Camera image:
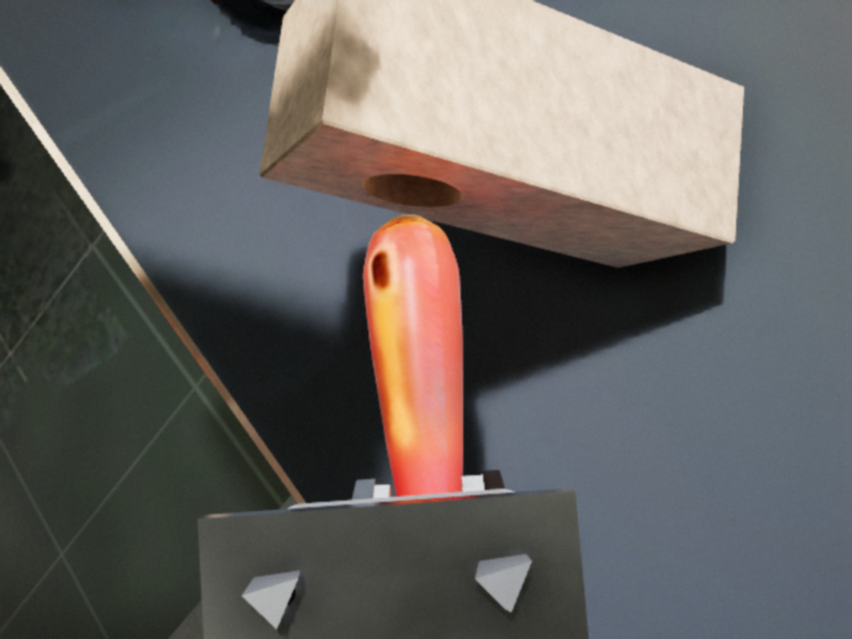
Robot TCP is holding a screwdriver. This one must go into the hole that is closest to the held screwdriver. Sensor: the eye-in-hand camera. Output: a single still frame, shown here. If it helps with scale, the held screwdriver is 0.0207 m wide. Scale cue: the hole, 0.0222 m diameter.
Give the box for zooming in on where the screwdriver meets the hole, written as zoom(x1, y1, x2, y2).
zoom(200, 70, 690, 560)
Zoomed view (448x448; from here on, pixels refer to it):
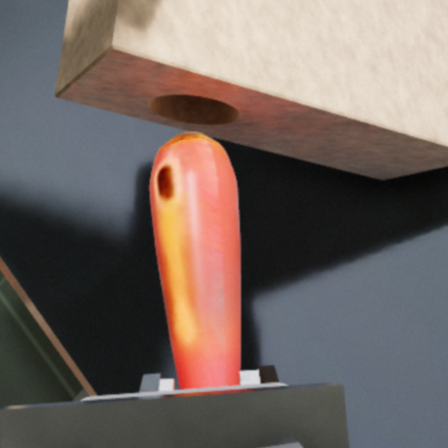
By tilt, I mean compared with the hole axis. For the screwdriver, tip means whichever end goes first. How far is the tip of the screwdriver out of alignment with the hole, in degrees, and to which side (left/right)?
10.9 degrees, left
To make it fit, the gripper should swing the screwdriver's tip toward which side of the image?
Right
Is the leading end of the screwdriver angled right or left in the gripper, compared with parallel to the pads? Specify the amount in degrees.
0.9° left
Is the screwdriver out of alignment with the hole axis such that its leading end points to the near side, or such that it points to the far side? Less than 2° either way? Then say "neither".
far side
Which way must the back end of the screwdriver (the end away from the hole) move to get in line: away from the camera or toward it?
Away from the camera
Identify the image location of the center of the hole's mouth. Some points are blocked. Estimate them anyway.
(194, 110)
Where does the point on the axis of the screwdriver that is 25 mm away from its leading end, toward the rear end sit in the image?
(197, 237)
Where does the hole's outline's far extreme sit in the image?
(192, 123)
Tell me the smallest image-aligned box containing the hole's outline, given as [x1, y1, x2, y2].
[148, 94, 240, 124]
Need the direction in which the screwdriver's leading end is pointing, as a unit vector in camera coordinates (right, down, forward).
[-0.08, -0.96, 0.28]
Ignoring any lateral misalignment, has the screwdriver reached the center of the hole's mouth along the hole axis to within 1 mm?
no
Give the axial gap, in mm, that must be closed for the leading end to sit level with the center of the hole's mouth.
7 mm
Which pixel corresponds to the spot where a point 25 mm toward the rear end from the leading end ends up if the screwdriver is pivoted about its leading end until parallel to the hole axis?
(176, 239)
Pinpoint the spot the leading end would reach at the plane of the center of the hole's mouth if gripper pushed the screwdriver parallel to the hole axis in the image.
(192, 111)
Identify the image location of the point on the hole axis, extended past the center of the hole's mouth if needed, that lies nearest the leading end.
(191, 137)
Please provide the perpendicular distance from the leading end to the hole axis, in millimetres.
1
